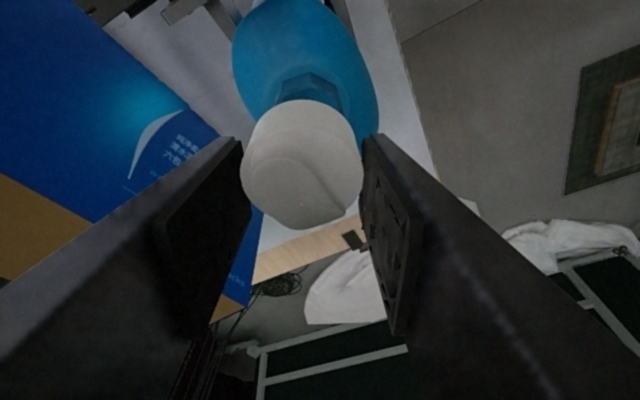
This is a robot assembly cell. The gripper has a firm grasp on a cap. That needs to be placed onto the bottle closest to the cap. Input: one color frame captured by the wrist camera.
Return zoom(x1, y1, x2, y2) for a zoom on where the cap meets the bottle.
zoom(170, 0, 400, 230)
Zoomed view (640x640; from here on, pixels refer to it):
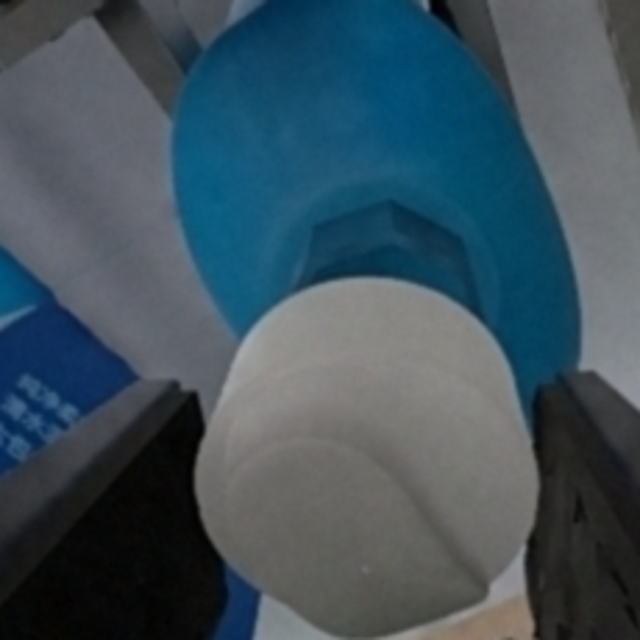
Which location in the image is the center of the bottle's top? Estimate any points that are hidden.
[385, 342]
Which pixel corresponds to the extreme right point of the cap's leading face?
[516, 417]
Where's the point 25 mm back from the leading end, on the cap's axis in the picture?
[364, 574]
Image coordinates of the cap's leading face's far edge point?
[377, 529]
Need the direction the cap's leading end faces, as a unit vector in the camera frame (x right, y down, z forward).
[-0.01, -0.67, 0.75]
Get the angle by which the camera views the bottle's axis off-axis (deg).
24.5 degrees
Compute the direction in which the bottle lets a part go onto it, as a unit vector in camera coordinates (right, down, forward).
[-0.05, -0.64, 0.77]
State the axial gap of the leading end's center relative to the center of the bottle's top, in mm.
15.0 mm
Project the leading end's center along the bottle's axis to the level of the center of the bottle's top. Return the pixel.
[371, 357]
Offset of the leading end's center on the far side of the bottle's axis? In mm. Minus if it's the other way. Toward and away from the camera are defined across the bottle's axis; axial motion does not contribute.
1.9
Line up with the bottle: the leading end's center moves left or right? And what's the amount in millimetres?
Right, 1.7 mm
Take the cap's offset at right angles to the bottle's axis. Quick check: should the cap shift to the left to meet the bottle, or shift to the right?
It should shift to the right.
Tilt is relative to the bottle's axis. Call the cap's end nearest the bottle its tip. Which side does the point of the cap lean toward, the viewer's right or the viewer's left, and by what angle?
The viewer's right, 2.1°
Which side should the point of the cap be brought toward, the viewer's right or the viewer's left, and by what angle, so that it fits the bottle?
The viewer's left, 2.1°
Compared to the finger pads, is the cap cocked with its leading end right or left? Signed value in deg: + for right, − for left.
0.1
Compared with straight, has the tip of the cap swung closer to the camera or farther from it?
closer
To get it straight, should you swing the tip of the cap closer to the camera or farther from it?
farther
